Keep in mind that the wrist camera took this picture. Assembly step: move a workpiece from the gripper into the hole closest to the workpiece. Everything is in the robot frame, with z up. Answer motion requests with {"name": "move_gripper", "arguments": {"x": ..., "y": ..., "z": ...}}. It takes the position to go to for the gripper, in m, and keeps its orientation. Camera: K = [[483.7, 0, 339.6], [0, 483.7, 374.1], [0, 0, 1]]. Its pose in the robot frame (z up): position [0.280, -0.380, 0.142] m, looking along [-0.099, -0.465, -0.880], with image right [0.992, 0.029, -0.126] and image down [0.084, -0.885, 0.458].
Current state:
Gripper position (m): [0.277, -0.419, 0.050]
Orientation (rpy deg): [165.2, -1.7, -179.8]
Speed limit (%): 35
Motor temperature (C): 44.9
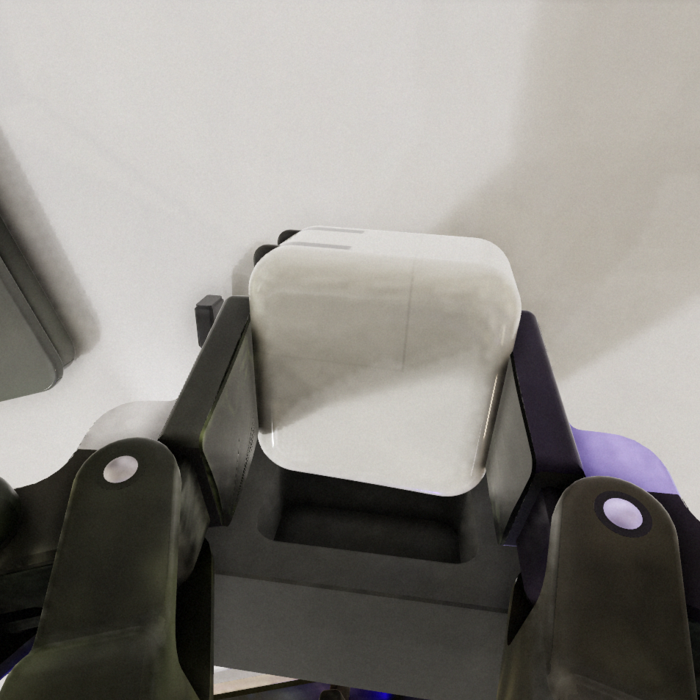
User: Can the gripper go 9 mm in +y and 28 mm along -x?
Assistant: {"name": "move_gripper", "arguments": {"x": 0.249, "y": -0.410, "z": 0.050}}
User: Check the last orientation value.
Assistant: [165.2, -1.7, -179.8]
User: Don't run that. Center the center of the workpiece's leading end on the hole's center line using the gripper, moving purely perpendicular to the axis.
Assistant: {"name": "move_gripper", "arguments": {"x": 0.277, "y": -0.419, "z": 0.050}}
